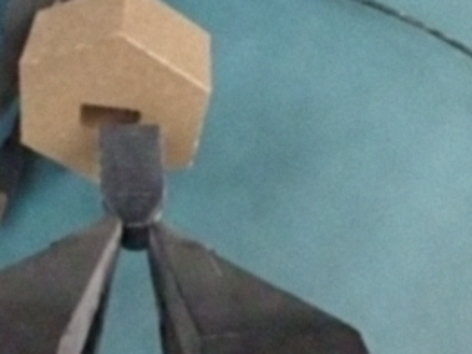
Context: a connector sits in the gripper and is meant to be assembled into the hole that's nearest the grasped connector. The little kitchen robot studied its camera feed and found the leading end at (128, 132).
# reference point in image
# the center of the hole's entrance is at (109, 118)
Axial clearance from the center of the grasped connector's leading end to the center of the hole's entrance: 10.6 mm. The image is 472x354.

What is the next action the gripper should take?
Tilt the connector's back end 9 deg left and 12 deg towards the camera, pivoting on its leading end. Roll it 2 deg clockwise, as seen from its back end. Shift the connector 5.9 mm left and 5.9 mm away from the camera. Then slide it straight in.
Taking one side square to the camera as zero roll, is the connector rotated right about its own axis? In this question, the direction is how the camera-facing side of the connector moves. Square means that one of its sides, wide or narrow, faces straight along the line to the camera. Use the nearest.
Yes
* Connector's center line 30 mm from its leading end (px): (134, 229)
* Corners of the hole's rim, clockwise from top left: (80, 102), (142, 110), (138, 134), (78, 126)
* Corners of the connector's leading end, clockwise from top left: (98, 123), (160, 122), (157, 140), (97, 141)
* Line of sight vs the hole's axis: 44 deg
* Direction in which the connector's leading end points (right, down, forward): [-0.06, -0.85, 0.53]
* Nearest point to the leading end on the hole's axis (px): (106, 144)
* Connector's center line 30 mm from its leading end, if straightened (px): (119, 216)
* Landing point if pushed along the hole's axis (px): (131, 107)
